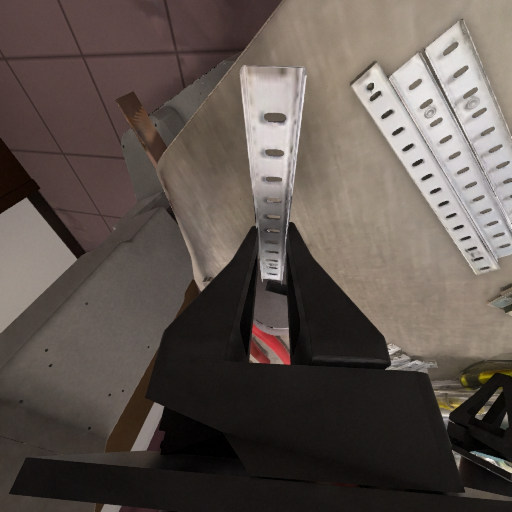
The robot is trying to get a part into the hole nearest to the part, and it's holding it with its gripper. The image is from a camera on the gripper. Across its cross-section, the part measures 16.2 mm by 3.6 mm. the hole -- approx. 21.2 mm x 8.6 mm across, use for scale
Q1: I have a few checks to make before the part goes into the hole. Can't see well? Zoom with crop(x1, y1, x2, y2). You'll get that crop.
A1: crop(230, 220, 330, 320)
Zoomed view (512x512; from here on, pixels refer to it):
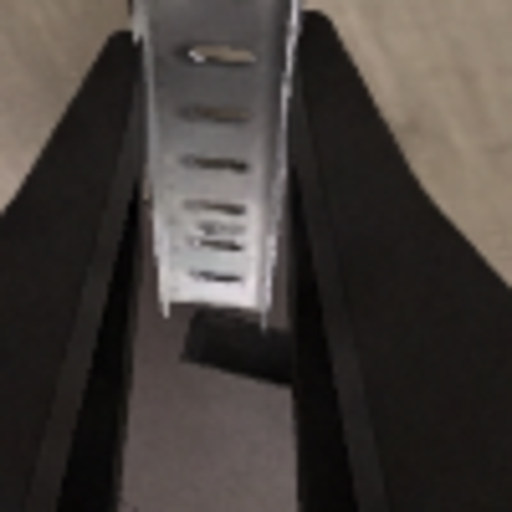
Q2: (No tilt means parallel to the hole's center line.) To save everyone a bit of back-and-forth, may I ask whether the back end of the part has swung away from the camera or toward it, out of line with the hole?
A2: Away
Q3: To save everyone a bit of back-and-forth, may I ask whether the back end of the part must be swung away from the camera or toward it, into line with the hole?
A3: Toward
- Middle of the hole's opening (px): [256, 351]
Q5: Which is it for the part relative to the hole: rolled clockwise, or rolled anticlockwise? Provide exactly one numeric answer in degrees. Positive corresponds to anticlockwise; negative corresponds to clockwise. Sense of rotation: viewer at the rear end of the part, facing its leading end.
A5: 8
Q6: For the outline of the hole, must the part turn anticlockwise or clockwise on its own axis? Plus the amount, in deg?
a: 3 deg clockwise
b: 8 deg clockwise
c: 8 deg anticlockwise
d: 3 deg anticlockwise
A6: b
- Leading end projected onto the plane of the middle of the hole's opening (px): [213, 340]
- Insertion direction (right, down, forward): [0.04, 0.38, 0.92]
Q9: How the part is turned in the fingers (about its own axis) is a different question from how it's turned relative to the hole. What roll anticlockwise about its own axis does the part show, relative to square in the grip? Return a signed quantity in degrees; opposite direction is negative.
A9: -5
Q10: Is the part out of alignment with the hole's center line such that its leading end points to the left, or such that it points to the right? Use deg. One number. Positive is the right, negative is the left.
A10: 1
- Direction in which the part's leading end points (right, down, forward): [0.06, 0.42, 0.91]
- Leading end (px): [215, 312]
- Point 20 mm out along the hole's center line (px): [263, 317]
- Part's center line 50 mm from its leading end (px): [216, 178]
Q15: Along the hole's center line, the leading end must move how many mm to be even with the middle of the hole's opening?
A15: Can't tell exactly at this size: about 7 to 29 mm. A closer look would help.
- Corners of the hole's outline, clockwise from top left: [202, 311], [324, 343], [313, 392], [189, 359]
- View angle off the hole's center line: 15 deg
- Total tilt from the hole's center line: 3 deg
